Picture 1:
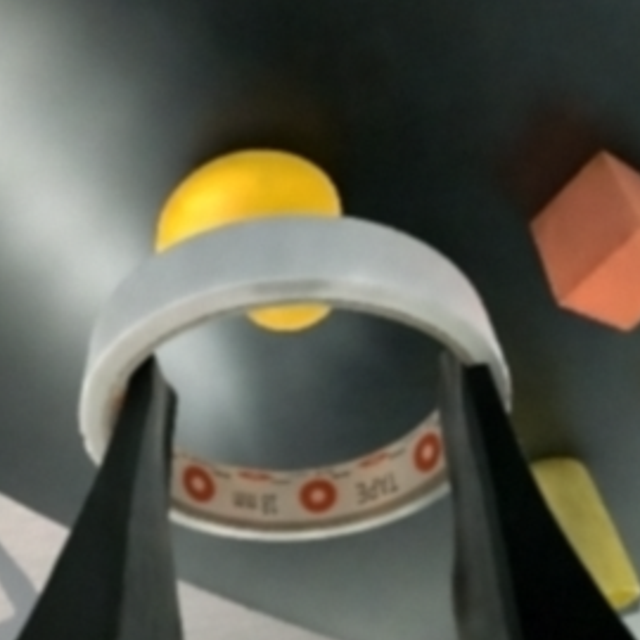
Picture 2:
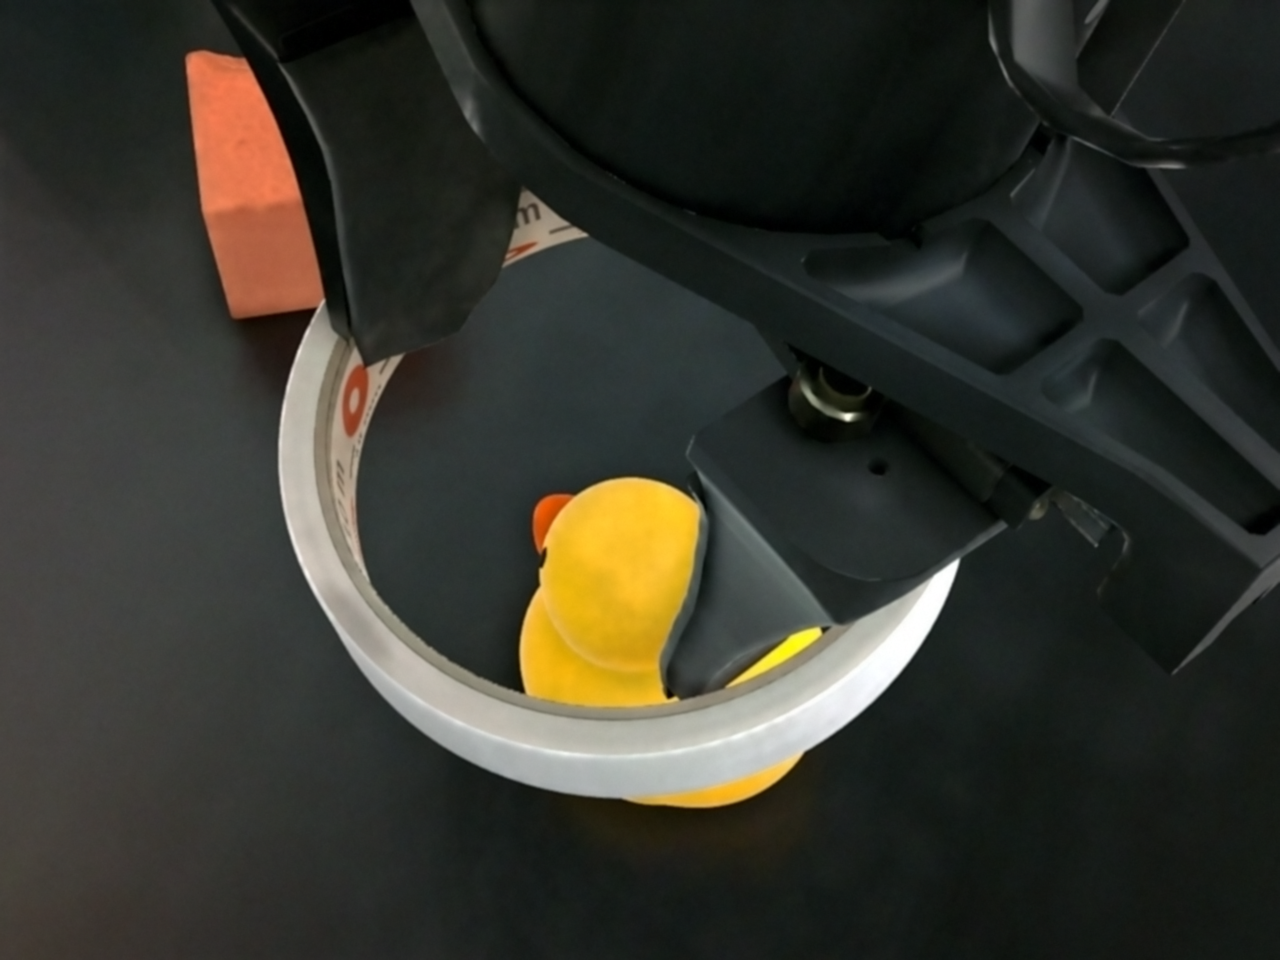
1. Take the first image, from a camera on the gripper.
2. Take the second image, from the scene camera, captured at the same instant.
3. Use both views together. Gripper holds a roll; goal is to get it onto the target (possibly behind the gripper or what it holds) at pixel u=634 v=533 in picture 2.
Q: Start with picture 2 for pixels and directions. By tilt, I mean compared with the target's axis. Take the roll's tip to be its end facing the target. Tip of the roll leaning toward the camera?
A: No

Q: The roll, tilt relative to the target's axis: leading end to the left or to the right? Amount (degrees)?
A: 5° right

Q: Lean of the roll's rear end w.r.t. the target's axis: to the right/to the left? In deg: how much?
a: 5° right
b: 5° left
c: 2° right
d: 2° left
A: b

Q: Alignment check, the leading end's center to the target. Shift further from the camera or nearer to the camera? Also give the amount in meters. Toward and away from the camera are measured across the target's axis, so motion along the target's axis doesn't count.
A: 0.000 m

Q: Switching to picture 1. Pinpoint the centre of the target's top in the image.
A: (288,315)

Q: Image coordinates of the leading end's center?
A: (292,376)

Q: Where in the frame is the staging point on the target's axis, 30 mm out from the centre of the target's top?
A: (298,424)

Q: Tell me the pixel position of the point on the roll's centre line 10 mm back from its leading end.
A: (296,411)

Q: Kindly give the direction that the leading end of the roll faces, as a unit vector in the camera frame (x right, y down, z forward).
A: [-0.13, -0.69, 0.71]

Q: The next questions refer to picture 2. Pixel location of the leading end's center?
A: (634,475)

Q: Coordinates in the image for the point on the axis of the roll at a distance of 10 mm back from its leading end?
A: (628,443)

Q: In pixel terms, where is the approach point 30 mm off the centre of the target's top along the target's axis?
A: (636,427)

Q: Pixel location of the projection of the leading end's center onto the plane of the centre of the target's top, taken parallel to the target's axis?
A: (633,536)

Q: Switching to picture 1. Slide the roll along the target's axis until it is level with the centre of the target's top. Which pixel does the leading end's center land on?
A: (287,314)

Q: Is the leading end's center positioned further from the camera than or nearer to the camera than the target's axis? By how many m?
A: 0.000 m

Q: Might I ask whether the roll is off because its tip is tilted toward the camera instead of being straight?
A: No

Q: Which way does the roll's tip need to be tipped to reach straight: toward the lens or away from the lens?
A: Toward the lens, by 7°.
